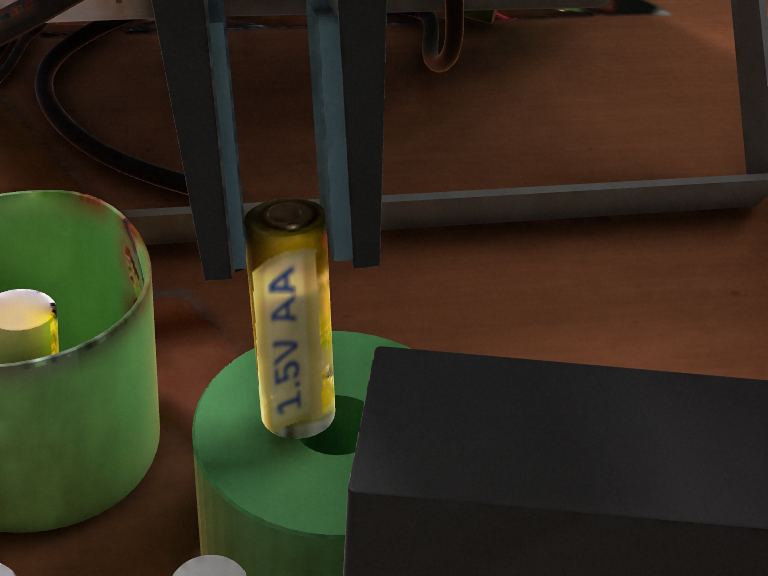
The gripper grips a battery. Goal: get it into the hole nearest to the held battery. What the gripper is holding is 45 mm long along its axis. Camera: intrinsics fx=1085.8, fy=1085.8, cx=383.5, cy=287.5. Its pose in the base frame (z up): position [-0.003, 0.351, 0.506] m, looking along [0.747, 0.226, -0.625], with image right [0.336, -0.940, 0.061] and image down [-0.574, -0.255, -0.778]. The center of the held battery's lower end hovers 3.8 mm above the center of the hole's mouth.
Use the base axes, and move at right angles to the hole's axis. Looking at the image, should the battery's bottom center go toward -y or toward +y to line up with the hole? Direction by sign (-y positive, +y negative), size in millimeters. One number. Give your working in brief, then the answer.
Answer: Move to the right ≈ 7.4 mm, along [0.36, -0.93, 0.00]
Move further from the camera ≈ 2.0 mm, along [0.93, 0.36, 0.00]
y: 7.4 × -0.93 + 2.0 × 0.36 = -6.2 mm
=> 6.2
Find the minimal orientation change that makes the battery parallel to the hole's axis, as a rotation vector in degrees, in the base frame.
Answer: [6, -3, 0]
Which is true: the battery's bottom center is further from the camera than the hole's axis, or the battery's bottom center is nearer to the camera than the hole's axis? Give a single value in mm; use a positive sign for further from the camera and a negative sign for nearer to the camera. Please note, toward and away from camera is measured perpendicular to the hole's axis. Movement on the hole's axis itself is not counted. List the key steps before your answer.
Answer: Bottom at (298, 415), hole at (336, 422)
Gap along the axis ≈ 3.8 mm
Pushed straight in, it lands at (298, 429)
Its miss has a component of 7.5 px nearer to the camera
Scale that way ≈ 3.71 px/mm
Offset = 7.5 / 3.71 = 2.0 mm
=> -2.0
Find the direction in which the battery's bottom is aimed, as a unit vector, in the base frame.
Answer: [-0.06, -0.10, -0.99]
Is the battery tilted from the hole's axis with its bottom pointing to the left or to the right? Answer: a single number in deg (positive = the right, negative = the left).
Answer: 4
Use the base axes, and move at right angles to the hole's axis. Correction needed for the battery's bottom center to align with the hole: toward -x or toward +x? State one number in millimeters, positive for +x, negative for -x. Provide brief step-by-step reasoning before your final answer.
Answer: Move to the right ≈ 7.4 mm, along [0.36, -0.93, 0.00]
Move further from the camera ≈ 2.0 mm, along [0.93, 0.36, 0.00]
x: 7.4 × 0.36 + 2.0 × 0.93 = 4.5 mm
=> 4.5
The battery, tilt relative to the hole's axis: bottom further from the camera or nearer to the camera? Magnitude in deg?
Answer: nearer, 5 deg
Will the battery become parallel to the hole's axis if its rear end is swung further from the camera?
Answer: no
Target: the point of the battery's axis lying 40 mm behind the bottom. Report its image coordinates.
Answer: (285, 237)
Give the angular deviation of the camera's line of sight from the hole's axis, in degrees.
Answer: 44 deg
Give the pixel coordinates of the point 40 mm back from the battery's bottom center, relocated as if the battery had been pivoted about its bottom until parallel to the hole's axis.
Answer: (301, 249)
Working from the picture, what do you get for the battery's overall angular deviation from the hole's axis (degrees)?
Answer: 7 deg
